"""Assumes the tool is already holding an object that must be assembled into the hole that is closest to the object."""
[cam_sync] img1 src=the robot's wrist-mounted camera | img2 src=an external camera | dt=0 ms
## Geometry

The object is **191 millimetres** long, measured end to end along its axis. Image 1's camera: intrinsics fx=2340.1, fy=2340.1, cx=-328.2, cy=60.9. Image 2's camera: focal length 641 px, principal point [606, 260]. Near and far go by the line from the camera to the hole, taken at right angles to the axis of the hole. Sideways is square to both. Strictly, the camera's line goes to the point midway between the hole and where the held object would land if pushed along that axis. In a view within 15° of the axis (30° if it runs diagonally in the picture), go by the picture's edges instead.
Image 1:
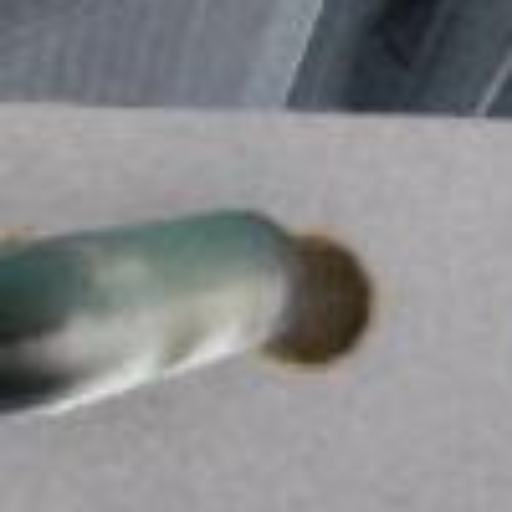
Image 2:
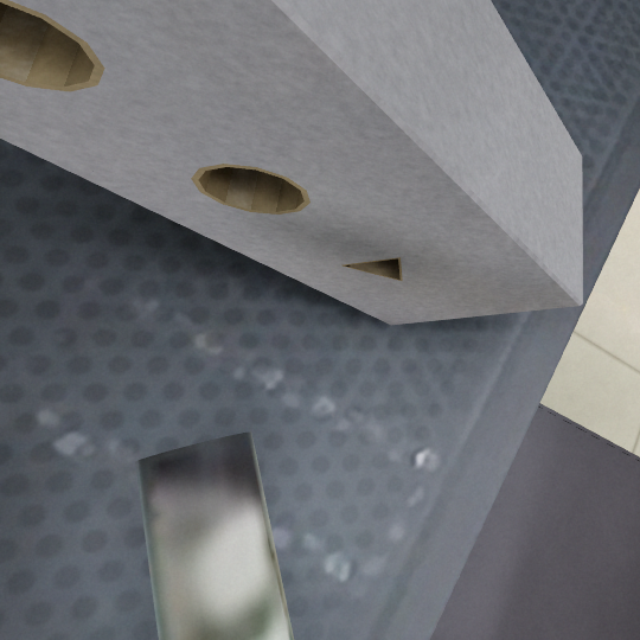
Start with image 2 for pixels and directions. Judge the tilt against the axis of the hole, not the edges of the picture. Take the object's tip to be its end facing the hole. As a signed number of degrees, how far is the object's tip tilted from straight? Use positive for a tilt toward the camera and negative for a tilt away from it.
+3°

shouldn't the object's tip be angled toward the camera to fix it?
no

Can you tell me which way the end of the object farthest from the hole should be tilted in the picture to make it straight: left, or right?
Left

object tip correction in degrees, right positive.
18

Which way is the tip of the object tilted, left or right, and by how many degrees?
Left, 18 degrees
